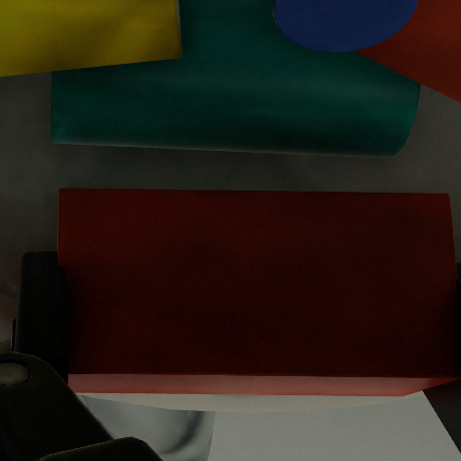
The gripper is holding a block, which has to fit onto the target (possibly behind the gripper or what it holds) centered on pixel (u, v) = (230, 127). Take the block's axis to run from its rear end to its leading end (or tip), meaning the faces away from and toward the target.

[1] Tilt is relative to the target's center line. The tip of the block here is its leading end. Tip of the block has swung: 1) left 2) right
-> 2
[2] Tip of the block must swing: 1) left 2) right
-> 1
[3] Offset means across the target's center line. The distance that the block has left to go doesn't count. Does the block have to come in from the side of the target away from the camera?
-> Yes
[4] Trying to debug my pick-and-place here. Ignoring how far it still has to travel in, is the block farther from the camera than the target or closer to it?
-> Farther
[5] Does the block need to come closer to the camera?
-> Yes.
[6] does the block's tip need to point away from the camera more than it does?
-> yes
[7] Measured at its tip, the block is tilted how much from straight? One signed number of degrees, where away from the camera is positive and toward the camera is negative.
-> -24.2°
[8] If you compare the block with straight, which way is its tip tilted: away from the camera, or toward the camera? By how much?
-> Toward the camera, 24.2 degrees
